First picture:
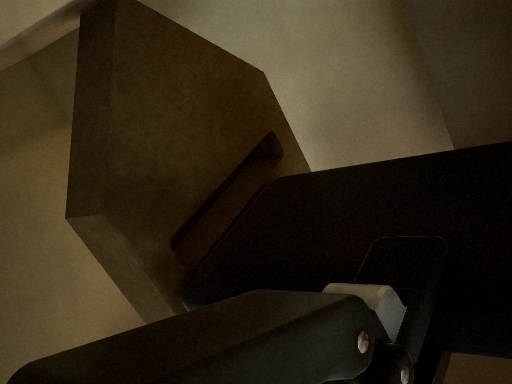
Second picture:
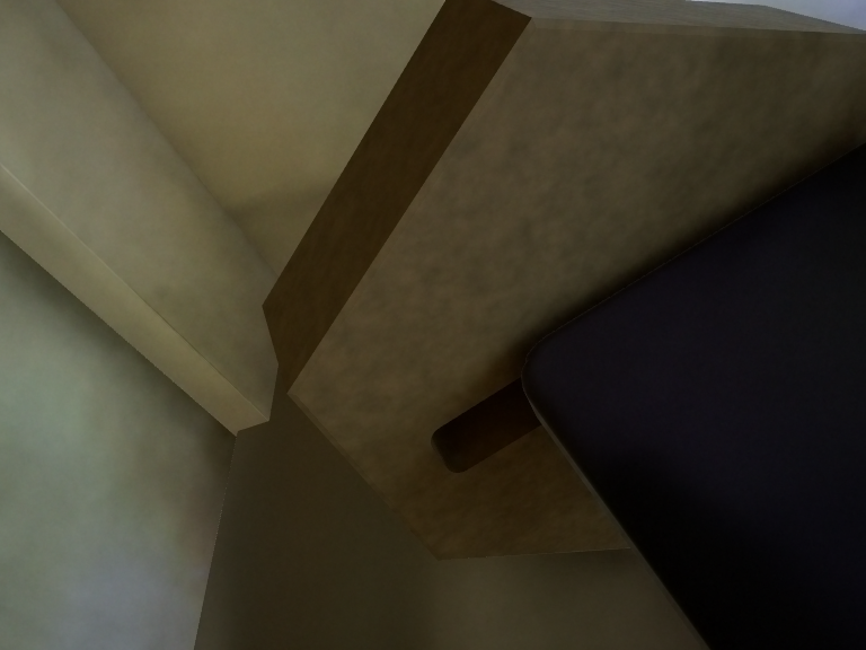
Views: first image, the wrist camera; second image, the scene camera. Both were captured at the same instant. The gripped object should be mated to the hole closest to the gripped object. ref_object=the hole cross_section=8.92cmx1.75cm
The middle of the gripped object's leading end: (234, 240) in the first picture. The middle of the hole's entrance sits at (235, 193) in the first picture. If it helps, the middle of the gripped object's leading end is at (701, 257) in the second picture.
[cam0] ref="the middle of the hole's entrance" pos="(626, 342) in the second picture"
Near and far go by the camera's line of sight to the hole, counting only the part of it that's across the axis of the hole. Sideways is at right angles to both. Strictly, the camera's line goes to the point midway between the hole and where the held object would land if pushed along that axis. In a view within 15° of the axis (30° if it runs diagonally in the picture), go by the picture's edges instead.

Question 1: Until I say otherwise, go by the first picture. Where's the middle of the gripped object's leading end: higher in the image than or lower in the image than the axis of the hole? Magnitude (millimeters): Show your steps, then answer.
Leading end at (234, 240), hole at (235, 193)
Gap along the axis ≈ 3.0 mm
Pushed straight in, it lands at (229, 240)
Its miss has a component of 46.4 px toward the bottom of the picture
Scale that way ≈ 2.2 px/mm
Offset = 46.4 / 2.2 = 21.1 mm
Answer: 21.1 mm lower
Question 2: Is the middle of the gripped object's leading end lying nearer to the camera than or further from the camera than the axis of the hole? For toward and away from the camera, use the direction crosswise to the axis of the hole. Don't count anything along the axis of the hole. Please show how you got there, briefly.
The first picture: leading end at (234, 240), hole at (235, 193)
The second picture: leading end at (701, 257), hole at (626, 342)
Let g be the gap along the axis, d the offset away from the first picture's camera, and s the offset downward in the first picture
s ≈ 21.1 mm
In the first picture it looks -3.1 mm out along the axis: 0.73 g + 0.68 d - 0.05 s = -3.1
In the second picture it looks -2.2 mm out along the axis: 0.8 g - 0.49 d - 0.36 s = -2.2
Solving: g = 3.0 mm, d = -6.2 mm
Answer: Nearer
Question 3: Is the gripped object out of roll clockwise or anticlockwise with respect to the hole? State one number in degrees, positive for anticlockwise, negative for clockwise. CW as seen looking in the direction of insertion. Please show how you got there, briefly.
Across its leading end, its midline runs from (227, 230) to (239, 249)
Matched to the hole, that would run from (227, 230) to (240, 249)
So it's rolled about 0°
Answer: 0
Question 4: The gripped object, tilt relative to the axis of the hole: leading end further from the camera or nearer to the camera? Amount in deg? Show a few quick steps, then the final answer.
If it were straight, the gripped object would be seen about 46° from end-on
It's seen about 45° from end-on
Its back end leans 46 - 45 = 1° nearer to the camera, so its leading end points further from the camera
Answer: 1 deg further
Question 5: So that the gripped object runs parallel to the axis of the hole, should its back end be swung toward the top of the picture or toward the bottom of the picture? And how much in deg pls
1 deg down
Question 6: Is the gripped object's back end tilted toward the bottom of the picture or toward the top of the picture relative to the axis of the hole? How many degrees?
1 deg up
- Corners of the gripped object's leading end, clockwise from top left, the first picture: (269, 181), (279, 199), (190, 312), (175, 291)
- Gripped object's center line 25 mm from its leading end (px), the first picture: (277, 238)
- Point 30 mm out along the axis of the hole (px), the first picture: (286, 186)
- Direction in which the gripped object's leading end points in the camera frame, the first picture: [-0.74, 0.10, 0.66]
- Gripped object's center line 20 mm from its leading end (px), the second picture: (782, 317)
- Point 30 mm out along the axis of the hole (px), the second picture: (729, 445)
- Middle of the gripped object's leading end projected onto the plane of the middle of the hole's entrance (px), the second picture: (691, 250)
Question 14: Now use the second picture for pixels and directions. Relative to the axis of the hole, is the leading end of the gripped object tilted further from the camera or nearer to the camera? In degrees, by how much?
1 deg nearer
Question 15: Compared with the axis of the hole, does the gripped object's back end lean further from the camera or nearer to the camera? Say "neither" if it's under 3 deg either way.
neither
